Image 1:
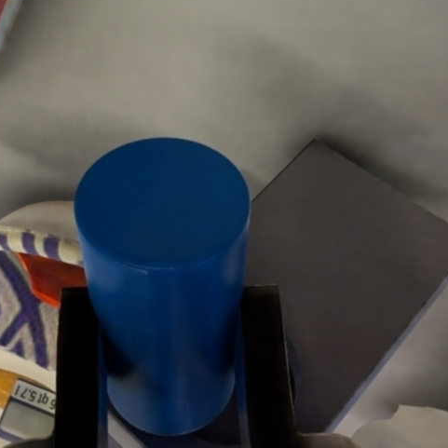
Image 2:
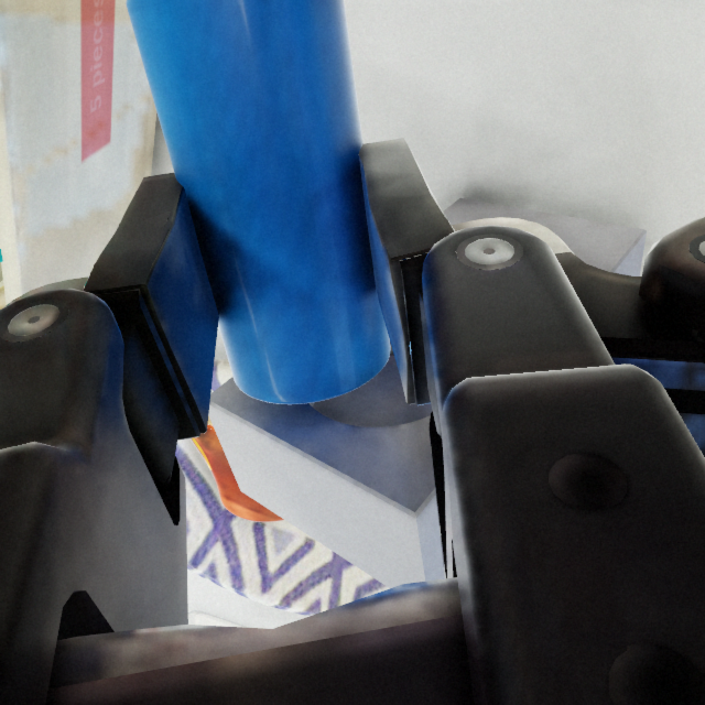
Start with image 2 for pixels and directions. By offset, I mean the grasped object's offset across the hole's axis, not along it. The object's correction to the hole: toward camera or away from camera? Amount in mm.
Away from camera, 1.9 mm.
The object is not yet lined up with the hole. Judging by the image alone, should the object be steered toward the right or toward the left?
Toward the right
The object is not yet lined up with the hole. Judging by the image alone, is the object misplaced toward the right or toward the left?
Toward the left
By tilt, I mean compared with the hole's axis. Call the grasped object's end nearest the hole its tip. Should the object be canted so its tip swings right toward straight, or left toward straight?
Right
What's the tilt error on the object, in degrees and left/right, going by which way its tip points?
2° left
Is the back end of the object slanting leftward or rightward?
It slants rightward.
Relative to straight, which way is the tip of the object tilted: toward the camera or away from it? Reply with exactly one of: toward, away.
toward
